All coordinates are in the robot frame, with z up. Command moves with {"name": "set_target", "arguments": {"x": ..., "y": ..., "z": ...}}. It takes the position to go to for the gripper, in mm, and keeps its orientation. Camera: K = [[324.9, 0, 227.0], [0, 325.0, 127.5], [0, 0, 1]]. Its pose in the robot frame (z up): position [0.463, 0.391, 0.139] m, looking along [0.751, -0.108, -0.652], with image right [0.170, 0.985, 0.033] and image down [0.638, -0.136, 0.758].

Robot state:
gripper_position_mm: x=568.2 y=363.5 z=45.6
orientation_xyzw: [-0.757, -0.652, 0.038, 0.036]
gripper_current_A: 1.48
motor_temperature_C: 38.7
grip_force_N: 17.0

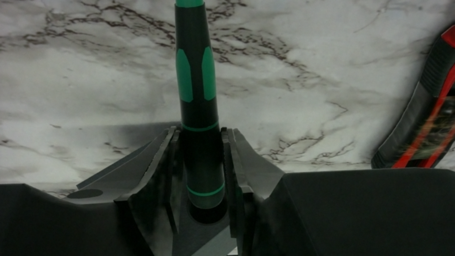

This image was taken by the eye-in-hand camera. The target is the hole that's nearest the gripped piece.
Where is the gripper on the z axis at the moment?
45.6 mm
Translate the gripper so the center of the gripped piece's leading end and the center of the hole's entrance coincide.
{"name": "set_target", "arguments": {"x": 570.5, "y": 363.7, "z": 48.7}}
